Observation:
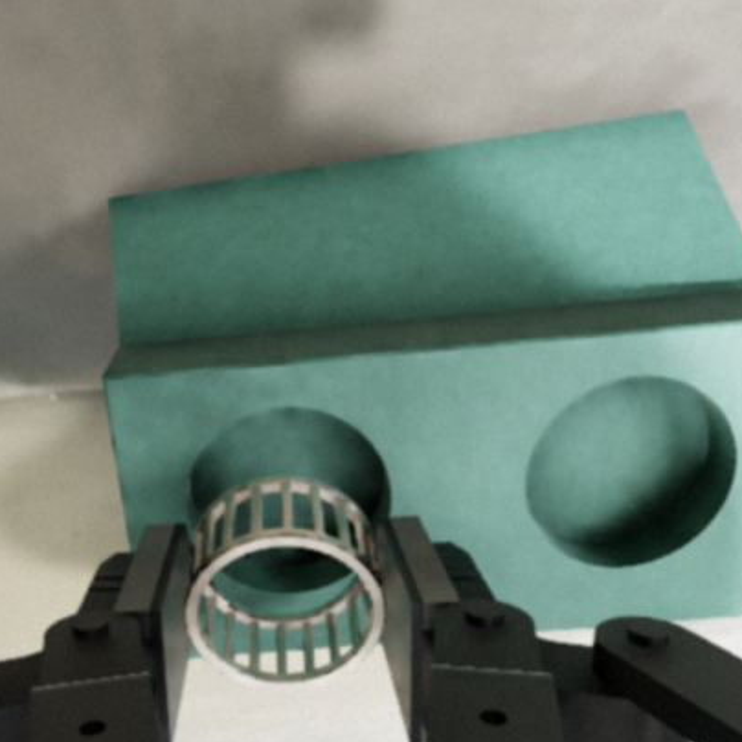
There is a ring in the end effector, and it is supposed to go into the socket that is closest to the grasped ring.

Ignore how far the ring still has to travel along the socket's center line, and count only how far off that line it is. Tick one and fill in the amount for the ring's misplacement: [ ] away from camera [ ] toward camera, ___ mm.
Away from camera, 6.1 mm
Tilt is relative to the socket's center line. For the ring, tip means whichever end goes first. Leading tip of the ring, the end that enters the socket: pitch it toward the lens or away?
Away
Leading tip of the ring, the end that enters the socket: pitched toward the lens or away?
Toward the lens
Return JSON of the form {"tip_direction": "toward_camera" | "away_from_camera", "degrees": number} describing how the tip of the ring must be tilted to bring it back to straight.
{"tip_direction": "away_from_camera", "degrees": 8}
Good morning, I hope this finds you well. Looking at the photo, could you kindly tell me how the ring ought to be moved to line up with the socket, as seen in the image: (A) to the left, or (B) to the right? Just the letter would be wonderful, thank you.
B
